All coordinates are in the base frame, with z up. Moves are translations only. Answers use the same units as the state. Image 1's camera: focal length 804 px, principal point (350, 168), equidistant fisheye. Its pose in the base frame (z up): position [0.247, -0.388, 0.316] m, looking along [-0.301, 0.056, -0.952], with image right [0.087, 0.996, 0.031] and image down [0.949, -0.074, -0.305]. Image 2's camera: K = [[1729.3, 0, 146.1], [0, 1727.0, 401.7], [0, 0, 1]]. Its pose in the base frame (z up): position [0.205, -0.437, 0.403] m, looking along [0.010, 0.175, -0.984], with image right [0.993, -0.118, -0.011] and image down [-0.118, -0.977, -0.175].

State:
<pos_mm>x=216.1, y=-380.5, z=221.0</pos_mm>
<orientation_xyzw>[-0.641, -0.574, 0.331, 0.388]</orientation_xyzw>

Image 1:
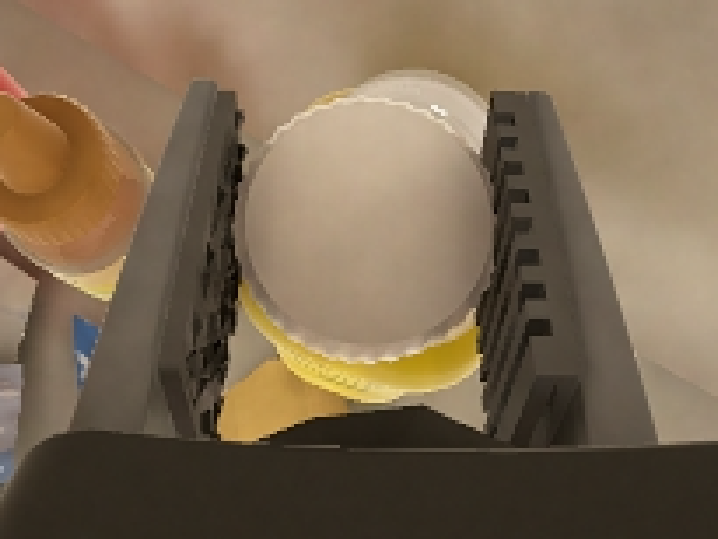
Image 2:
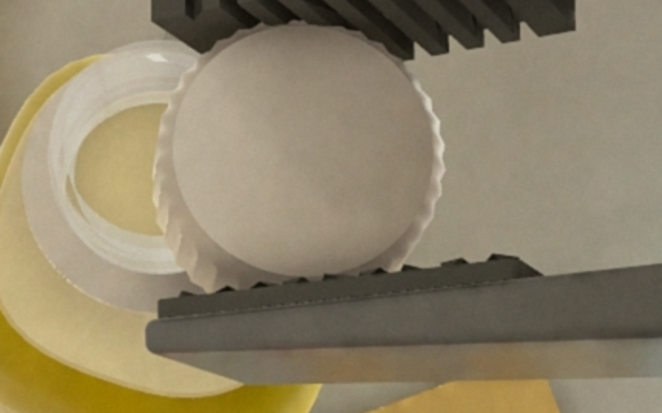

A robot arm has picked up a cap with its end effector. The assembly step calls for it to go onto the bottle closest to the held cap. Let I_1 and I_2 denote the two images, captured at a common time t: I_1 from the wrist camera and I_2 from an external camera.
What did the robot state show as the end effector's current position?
x=216.1, y=-380.5, z=221.0
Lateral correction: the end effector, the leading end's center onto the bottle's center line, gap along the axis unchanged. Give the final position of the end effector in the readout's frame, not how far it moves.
x=202.7, y=-371.6, z=221.0
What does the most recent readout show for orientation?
[-0.641, -0.574, 0.331, 0.388]
